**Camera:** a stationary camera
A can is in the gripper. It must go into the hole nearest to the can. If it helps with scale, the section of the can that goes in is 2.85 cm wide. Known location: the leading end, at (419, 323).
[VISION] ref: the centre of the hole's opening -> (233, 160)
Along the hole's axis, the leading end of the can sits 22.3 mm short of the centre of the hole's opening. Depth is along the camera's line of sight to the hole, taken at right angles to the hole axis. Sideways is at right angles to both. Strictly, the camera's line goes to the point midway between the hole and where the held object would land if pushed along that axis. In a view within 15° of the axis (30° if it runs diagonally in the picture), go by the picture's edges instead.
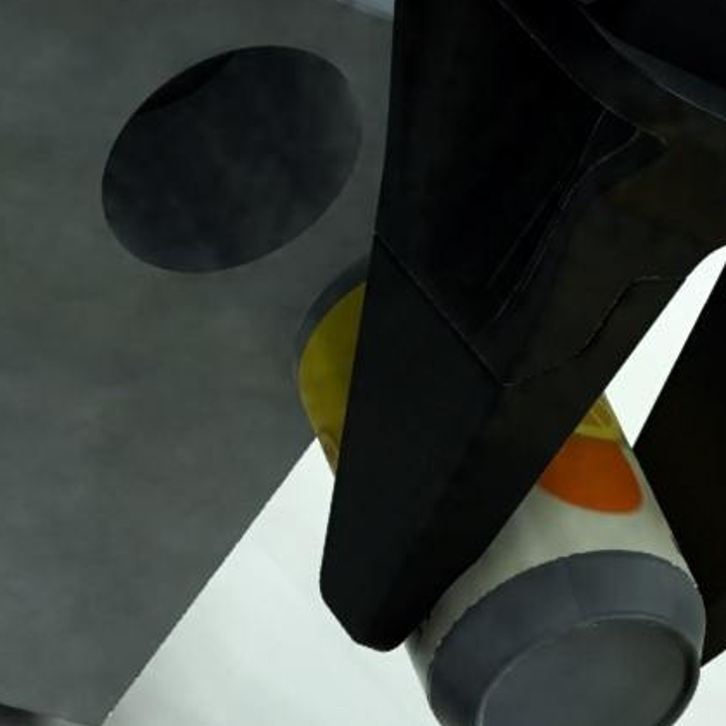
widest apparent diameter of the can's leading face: 273 px
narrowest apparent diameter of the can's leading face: 180 px
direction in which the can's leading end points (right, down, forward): [-0.28, -0.68, 0.68]
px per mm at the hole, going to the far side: 6.9
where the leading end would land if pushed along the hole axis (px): (337, 194)
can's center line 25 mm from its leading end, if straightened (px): (517, 478)
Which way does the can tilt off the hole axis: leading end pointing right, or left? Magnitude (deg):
6° right
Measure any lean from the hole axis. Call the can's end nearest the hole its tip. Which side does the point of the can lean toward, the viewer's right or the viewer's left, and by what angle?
The viewer's right, 6°
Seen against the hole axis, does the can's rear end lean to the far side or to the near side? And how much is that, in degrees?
2° to the far side
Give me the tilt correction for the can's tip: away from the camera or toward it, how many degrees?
Away from the camera, 2°
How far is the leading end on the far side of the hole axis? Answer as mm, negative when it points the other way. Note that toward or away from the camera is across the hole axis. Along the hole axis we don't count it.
12.2
